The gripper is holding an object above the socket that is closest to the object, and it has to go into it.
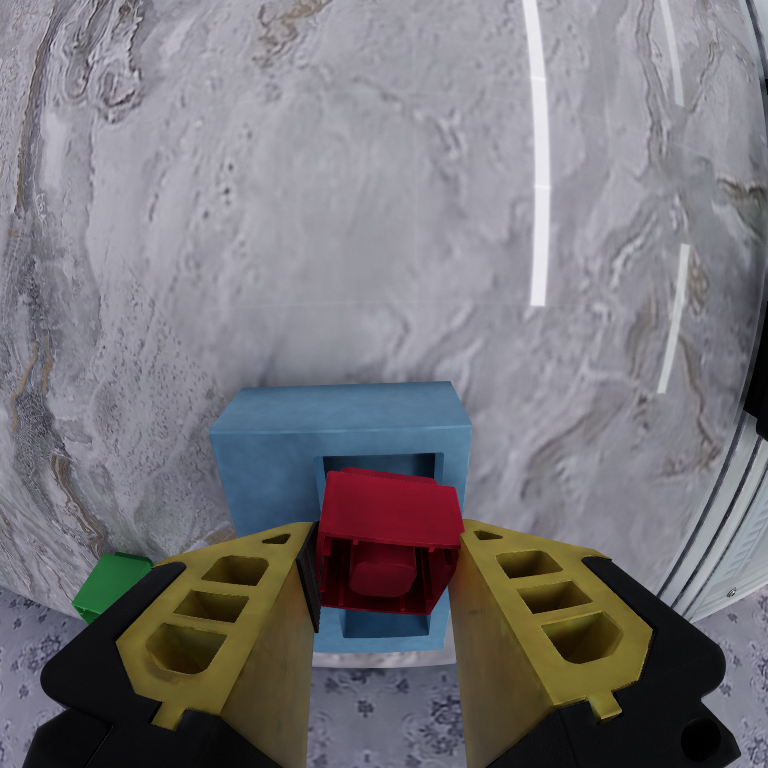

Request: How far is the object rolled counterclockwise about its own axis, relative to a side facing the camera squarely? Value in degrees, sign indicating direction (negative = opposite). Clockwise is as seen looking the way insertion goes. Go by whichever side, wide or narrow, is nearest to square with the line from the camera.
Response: -11.0

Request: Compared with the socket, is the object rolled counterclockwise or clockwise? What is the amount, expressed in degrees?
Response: Clockwise, 12.2 deg

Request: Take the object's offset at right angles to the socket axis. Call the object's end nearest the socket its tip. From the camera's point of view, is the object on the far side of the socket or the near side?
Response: The near side

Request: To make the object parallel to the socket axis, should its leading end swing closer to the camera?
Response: No

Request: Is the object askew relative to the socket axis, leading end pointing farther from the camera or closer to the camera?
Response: Closer

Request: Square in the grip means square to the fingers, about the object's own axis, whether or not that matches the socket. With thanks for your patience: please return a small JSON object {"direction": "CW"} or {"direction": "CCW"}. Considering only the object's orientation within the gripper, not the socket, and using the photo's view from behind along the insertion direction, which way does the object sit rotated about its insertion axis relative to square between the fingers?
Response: {"direction": "CW"}

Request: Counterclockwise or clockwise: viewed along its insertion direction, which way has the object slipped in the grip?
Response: It has slipped clockwise in the grip.
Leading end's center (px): (381,507)
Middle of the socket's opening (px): (380,505)
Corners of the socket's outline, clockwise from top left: (312,456), (444,452), (437,545), (326,548)
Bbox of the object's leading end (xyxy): [328, 464, 441, 541]
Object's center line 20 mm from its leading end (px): (381,566)
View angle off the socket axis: 39.5 deg
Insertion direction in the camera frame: [-0.02, -0.36, 0.93]
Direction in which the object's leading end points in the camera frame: [-0.01, -0.47, 0.88]
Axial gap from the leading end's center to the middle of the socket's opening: 5.2 mm
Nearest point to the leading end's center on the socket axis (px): (380,517)
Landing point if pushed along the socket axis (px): (381,495)
